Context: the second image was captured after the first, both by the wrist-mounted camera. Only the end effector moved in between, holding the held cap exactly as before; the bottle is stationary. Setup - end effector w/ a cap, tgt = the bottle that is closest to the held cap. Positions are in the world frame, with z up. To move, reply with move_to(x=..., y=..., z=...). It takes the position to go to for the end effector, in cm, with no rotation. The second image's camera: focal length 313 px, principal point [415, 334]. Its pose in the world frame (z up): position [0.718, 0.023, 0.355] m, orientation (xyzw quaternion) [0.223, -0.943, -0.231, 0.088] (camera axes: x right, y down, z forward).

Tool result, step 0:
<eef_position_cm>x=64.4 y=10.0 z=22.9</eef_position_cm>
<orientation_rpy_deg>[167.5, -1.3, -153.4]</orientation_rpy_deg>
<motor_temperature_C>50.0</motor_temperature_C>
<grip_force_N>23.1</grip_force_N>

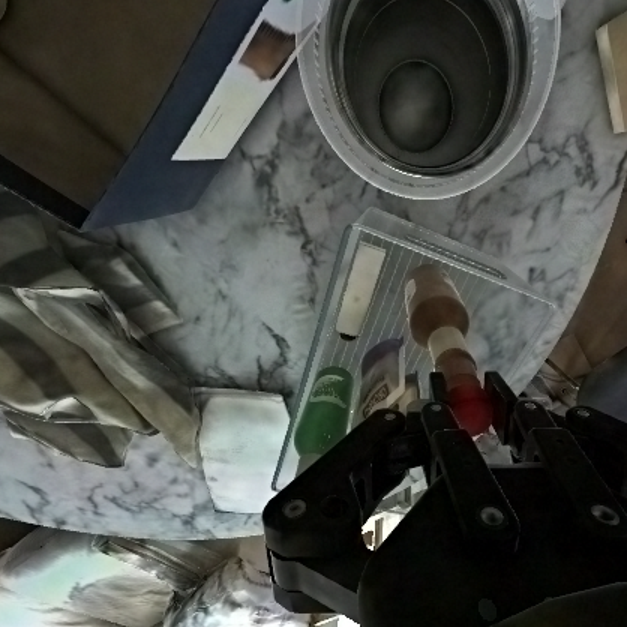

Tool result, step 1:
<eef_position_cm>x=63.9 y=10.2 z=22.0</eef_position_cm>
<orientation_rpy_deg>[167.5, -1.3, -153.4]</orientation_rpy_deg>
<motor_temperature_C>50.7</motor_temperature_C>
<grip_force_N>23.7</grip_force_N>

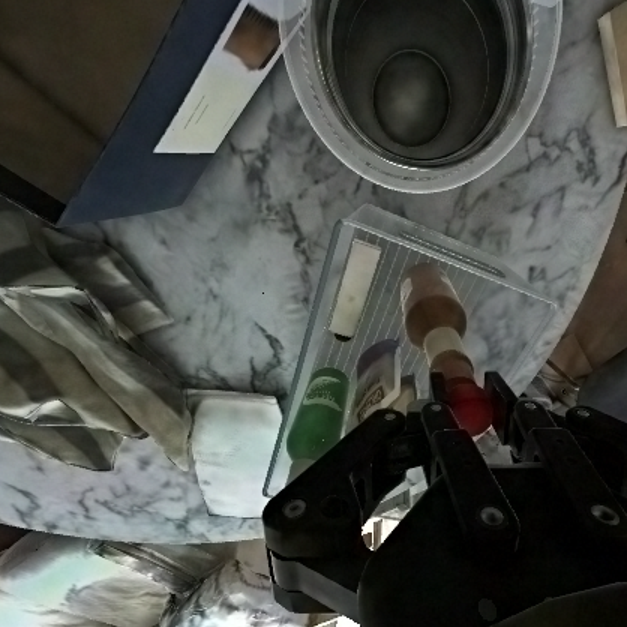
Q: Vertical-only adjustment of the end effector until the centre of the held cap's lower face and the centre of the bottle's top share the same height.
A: move_to(x=63.9, y=10.2, z=21.4)
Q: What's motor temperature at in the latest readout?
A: 50.7 C
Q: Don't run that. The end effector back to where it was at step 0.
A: move_to(x=64.4, y=10.0, z=22.9)
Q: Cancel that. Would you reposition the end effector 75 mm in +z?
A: move_to(x=63.9, y=10.2, z=29.5)
